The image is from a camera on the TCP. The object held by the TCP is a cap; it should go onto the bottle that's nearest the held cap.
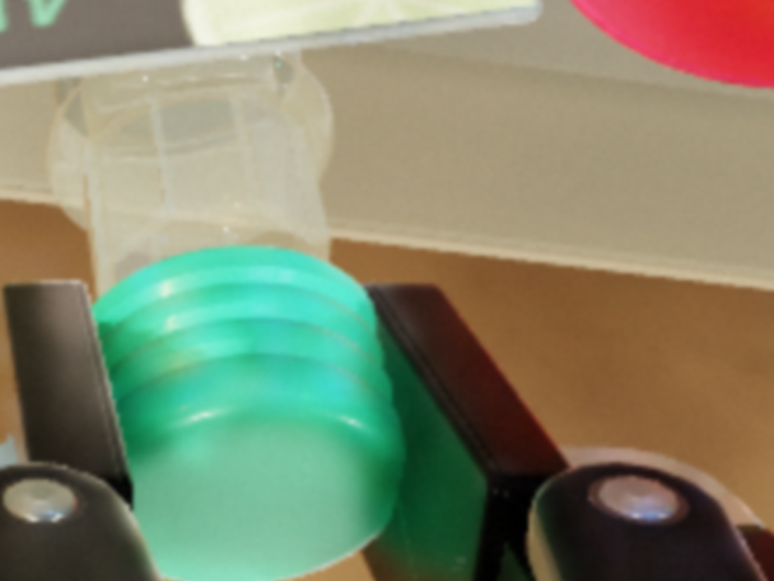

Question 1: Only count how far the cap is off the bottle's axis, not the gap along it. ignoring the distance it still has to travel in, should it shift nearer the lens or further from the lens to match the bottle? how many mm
nearer the lens, 3.4 mm
